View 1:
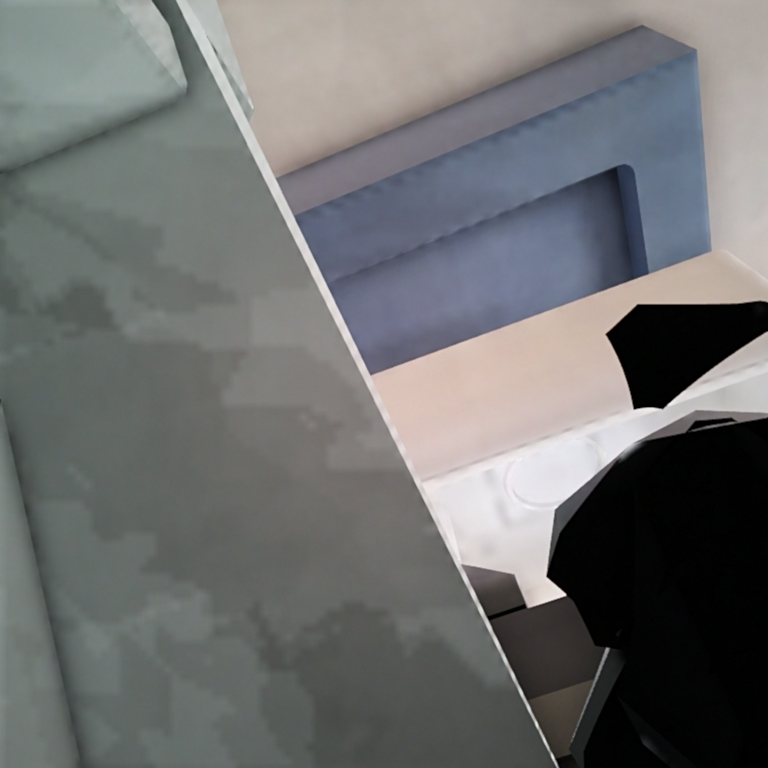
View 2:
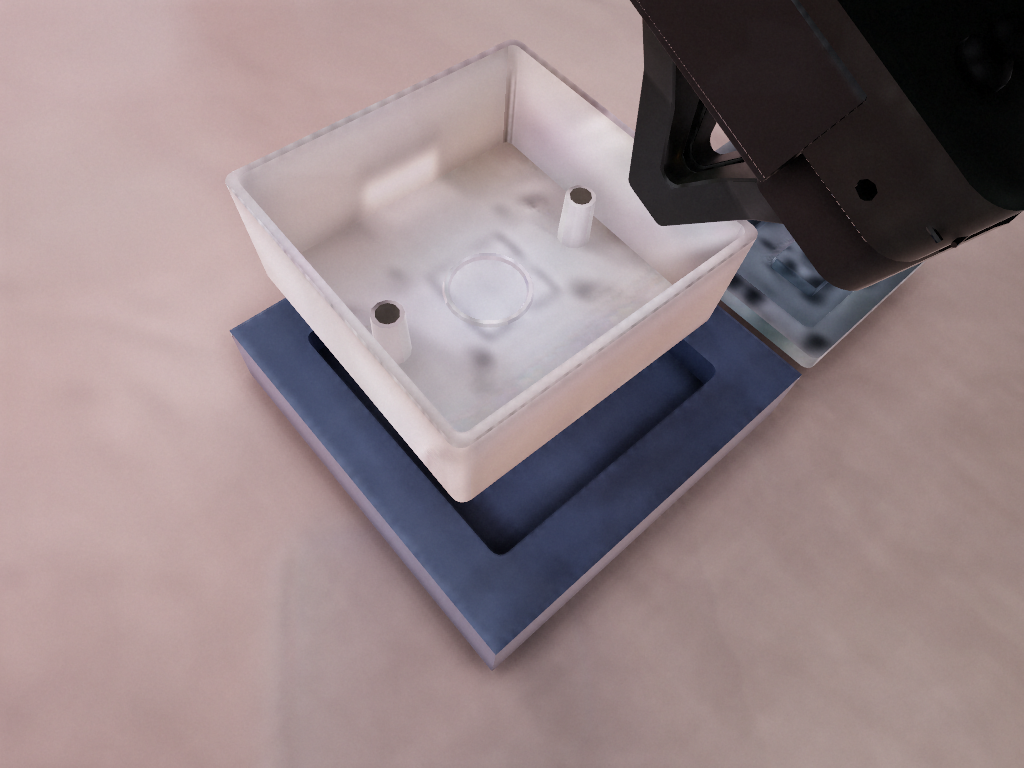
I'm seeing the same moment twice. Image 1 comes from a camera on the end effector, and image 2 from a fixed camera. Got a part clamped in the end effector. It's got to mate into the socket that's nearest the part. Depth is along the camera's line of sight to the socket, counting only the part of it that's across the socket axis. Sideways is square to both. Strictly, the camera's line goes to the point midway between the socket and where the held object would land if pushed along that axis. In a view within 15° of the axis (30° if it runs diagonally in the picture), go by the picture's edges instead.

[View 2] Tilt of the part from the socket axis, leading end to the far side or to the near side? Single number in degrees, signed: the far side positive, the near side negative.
0
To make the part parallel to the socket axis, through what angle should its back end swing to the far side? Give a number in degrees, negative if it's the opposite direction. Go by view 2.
0
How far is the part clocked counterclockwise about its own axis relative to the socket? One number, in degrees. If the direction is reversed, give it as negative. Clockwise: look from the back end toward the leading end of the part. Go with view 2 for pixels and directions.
-2
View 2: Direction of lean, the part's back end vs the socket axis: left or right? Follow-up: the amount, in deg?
0 degrees
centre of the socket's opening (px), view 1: (488, 383)
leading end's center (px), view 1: (551, 465)
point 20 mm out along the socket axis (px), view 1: (511, 434)
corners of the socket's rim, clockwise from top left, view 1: (254, 310), (632, 159), (672, 439), (386, 541)
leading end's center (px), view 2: (488, 293)
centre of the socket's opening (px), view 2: (513, 353)
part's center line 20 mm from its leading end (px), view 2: (490, 243)
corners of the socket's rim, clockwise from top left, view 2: (303, 336), (524, 200), (720, 371), (498, 559)
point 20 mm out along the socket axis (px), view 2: (517, 314)
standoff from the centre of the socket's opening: 28.1 mm
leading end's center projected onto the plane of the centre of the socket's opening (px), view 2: (485, 351)
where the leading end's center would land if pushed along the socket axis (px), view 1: (516, 391)
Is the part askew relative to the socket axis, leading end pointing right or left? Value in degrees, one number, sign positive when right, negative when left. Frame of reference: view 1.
0
